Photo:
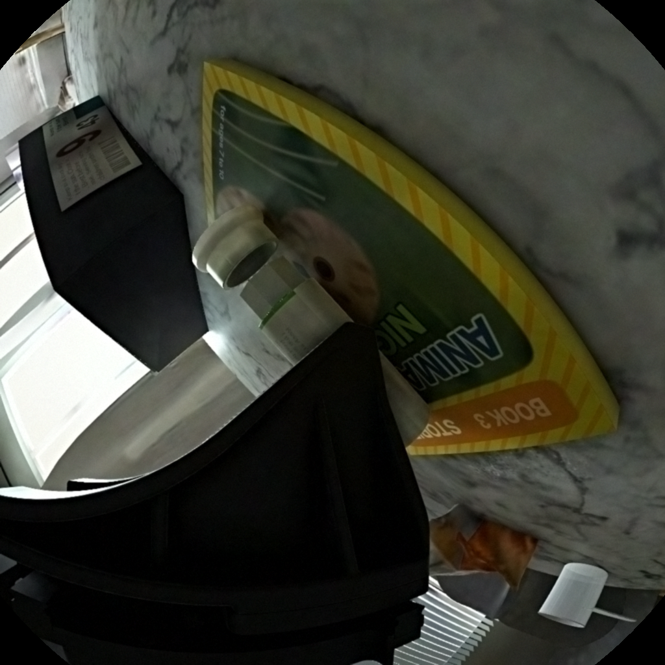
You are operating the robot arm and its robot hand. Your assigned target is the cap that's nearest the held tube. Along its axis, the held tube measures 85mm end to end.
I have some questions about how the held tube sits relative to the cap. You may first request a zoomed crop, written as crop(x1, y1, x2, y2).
crop(170, 210, 320, 360)
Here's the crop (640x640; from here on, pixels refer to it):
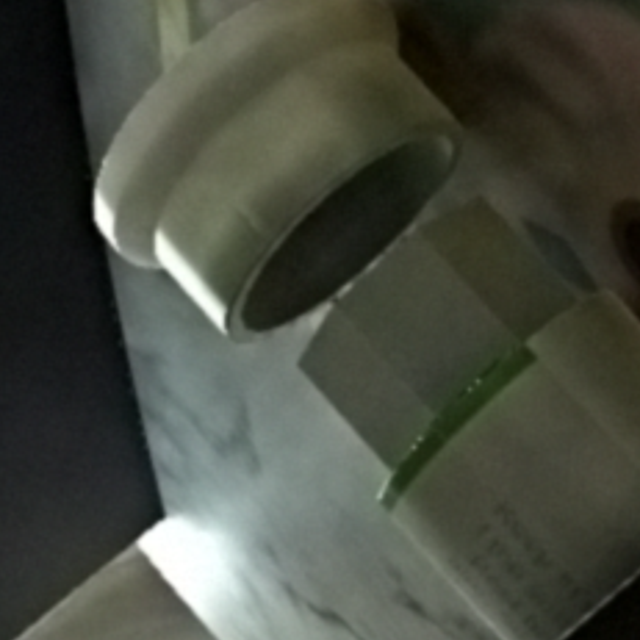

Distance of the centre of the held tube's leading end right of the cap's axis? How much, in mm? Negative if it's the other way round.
0

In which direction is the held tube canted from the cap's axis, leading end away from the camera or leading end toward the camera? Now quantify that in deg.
away, 1°
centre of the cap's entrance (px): x=348, y=235
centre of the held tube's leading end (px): x=396, y=287
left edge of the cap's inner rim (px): x=247, y=330
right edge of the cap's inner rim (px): x=451, y=142
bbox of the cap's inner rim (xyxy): [241, 135, 451, 330]
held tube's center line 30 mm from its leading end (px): x=614, y=527
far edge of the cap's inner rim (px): x=372, y=261
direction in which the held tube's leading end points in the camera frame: [-0.67, -0.74, -0.05]
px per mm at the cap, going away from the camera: 3.1
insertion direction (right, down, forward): [-0.68, -0.73, -0.06]
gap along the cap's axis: 6 mm
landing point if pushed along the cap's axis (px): x=351, y=239
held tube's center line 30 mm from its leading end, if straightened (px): x=616, y=526
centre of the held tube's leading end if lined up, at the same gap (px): x=393, y=284
